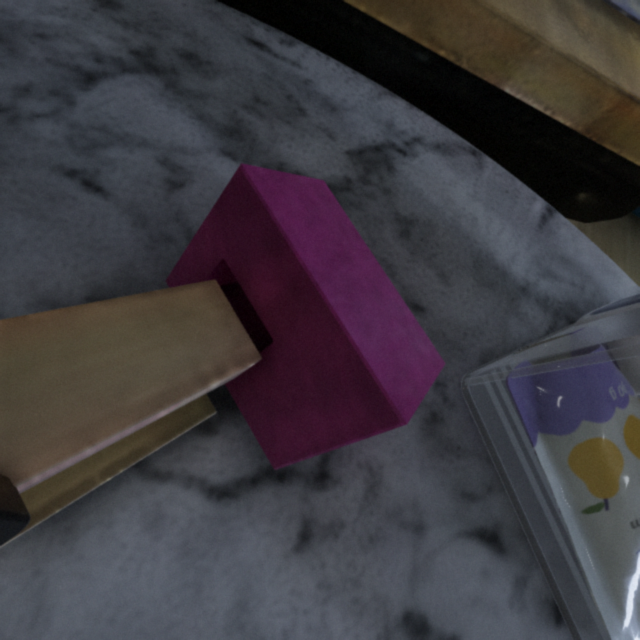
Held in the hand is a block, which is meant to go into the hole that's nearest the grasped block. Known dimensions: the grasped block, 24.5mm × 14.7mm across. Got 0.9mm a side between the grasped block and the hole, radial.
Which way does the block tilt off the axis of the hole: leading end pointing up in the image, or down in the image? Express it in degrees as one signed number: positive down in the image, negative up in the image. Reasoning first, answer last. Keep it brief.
Leading end at (225, 330)
30 mm back along its center line: (106, 373)
If it were straight, that would be at (105, 371)
The difference has a component of 1.9 px down in the image
At about 5.11 px/mm, that's 1.9 / 5.11 = 0.4 mm
Its rear end leans asin(0.4 / 30) = 1° that way, so its leading end points up in the image
Final answer: -1
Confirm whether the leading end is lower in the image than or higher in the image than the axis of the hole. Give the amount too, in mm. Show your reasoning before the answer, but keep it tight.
Leading end at (225, 330), hole at (233, 314)
Gap along the axis ≈ 2.8 mm
Pushed straight in, it lands at (233, 327)
Its miss has a component of 12.8 px down in the image
Scale that way ≈ 3.61 px/mm
Offset = 12.8 / 3.61 = 3.5 mm
Final answer: 3.5 mm lower
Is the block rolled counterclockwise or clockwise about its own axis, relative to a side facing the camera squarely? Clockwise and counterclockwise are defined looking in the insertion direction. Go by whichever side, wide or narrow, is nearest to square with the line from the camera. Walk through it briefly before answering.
Across its leading end, its midline runs from (203, 292) to (248, 368)
Square to the camera, that would run from (209, 287) to (242, 371)
So it's rolled about 15° counterclockwise
Final answer: counterclockwise
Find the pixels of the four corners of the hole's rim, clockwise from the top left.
(223, 257), (274, 341), (242, 366), (197, 290)
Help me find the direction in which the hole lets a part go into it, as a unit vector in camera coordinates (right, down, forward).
[0.55, -0.25, 0.80]
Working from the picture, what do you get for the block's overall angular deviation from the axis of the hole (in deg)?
1
